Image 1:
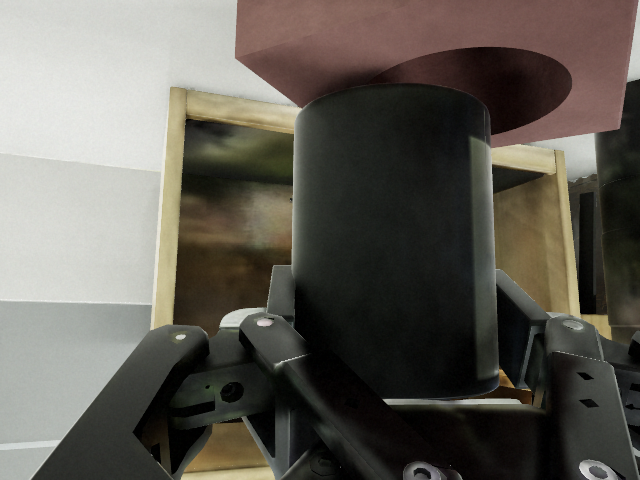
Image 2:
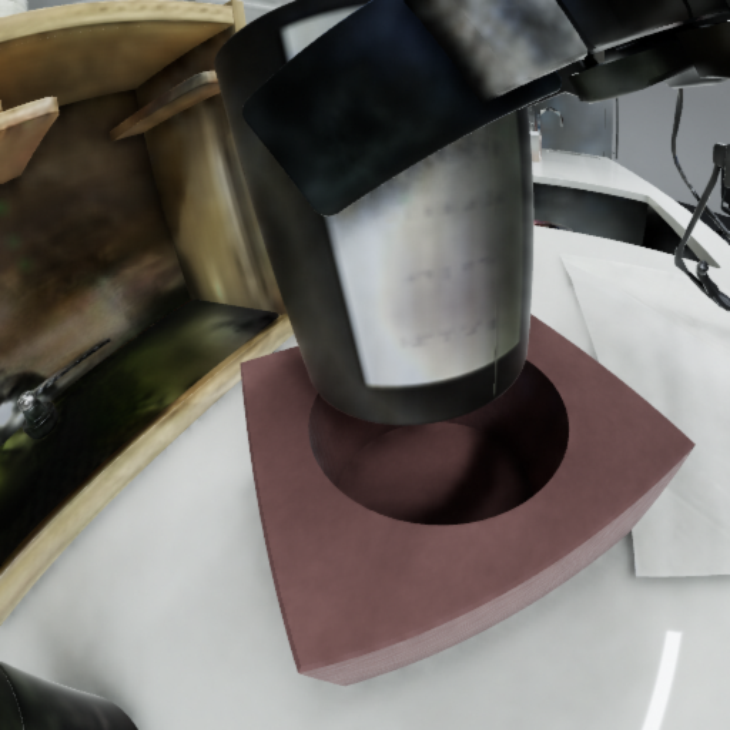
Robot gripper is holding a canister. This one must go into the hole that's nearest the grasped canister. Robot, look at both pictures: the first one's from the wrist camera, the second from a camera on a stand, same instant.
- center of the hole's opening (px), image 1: [457, 103]
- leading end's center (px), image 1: [389, 118]
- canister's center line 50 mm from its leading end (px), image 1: [390, 270]
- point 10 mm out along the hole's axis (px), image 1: [458, 133]
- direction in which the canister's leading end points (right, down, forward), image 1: [0.01, -1.00, 0.09]
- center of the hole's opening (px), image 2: [439, 406]
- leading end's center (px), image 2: [416, 350]
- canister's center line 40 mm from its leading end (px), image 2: [397, 212]
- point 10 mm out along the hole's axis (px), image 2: [440, 374]
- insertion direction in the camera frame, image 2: [0.11, 0.80, 0.59]
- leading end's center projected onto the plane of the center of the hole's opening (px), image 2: [417, 357]
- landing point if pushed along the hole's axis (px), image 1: [389, 111]
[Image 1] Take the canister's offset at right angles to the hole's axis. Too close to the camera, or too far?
Too far.
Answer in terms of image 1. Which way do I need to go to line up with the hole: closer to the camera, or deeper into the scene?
Closer to the camera.
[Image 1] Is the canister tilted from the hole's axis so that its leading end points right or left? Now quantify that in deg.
right, 1 degree
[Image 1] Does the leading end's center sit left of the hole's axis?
yes
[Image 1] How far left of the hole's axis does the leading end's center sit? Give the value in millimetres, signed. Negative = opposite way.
21.6
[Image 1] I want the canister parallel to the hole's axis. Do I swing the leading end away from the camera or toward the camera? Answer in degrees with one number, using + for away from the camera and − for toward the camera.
4
